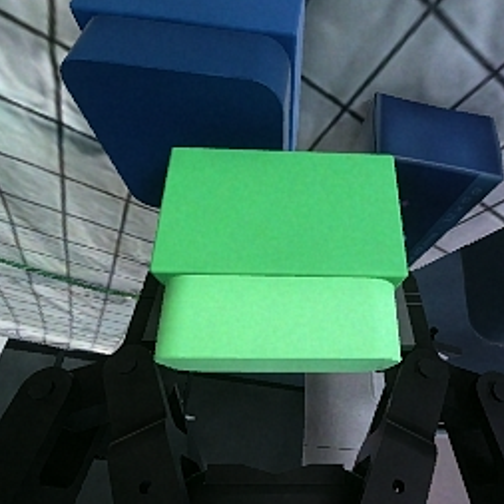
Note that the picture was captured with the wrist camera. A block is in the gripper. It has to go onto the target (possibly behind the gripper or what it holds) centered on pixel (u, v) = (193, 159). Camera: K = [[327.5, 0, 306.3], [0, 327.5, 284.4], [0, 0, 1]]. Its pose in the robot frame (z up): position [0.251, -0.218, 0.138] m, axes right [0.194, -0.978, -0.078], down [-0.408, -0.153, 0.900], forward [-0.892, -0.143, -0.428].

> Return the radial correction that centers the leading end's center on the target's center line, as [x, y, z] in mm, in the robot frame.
[10.9, 33.0, 0.0]

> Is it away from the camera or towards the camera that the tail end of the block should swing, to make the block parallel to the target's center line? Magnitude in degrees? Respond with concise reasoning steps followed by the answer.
Leading end at (285, 213)
50 mm back along its center line: (282, 349)
If it were straight, that would be at (267, 346)
The difference has a component of 2.4 px away from the camera
At about 1.02 px/mm, that's 2.4 / 1.02 = 2.4 mm
Its tail end leans asin(2.4 / 50) = 3° that way, so its leading end points towards the camera
=> towards, 3°

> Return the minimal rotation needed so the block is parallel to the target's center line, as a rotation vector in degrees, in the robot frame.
[-5, 3, 0]

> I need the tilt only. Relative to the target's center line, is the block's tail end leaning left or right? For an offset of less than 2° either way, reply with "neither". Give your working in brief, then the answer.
Leading end at (285, 213)
50 mm back along its center line: (282, 349)
If it were straight, that would be at (267, 346)
The difference has a component of 16.0 px right
At about 3.2 px/mm, that's 16.0 / 3.2 = 5.0 mm
Its tail end leans asin(5.0 / 50) = 6° that way, so its leading end points left
=> right

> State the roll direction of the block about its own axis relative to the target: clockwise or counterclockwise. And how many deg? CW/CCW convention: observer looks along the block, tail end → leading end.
counterclockwise, 1°

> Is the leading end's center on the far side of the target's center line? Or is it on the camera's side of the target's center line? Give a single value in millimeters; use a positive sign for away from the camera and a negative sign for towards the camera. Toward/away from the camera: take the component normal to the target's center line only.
6.9

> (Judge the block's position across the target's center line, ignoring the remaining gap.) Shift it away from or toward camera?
Toward

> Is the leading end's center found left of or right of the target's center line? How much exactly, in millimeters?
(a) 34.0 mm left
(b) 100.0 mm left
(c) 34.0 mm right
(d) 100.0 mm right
c

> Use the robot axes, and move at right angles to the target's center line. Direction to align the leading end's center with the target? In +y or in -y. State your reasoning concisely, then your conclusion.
Move right ≈ -34.0 mm, along [-0.12, -0.99, 0.00]
Move away from the camera ≈ -6.9 mm, along [-0.99, 0.12, 0.00]
y: -34.0 × -0.99 + -6.9 × 0.12 = 32.8 mm
=> +y

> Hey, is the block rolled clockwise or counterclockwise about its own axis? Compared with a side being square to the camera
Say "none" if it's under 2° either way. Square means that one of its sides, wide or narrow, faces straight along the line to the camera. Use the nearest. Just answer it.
none

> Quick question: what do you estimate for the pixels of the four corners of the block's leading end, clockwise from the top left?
(170, 145), (394, 154), (353, 253), (216, 250)

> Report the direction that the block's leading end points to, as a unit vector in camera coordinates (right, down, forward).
[0.00, -0.93, 0.36]

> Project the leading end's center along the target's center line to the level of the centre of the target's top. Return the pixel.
(287, 199)
